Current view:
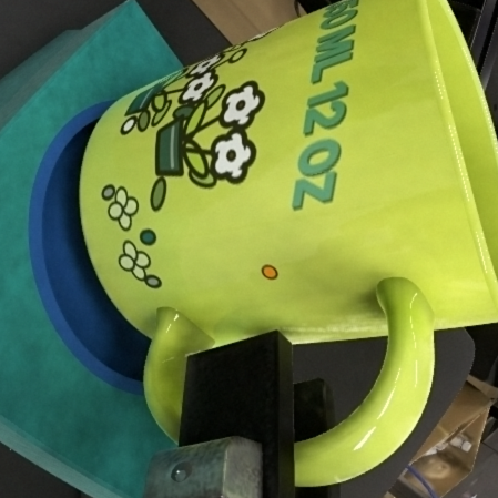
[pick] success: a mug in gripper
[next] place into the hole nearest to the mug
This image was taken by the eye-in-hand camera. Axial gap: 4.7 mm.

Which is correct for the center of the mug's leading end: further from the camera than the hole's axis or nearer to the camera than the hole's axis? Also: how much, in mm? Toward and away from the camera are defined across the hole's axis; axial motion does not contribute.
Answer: further, 7 mm
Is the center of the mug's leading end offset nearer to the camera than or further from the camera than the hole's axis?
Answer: further
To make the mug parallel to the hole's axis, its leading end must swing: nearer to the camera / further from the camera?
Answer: further
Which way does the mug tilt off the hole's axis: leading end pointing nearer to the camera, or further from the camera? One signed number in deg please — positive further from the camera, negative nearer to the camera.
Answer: -2
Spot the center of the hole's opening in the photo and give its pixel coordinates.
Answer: (157, 243)
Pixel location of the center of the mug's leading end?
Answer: (178, 217)
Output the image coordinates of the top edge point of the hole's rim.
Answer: (128, 111)
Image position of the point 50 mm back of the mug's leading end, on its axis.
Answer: (318, 182)
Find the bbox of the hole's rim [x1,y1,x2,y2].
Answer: [42, 112, 240, 382]
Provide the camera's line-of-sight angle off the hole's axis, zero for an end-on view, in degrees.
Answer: 46°
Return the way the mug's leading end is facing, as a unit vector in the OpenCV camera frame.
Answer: [-0.80, 0.23, 0.55]
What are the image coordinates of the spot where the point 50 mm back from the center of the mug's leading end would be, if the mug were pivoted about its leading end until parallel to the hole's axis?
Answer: (316, 182)
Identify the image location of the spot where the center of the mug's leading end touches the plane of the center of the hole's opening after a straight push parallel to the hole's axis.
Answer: (167, 219)
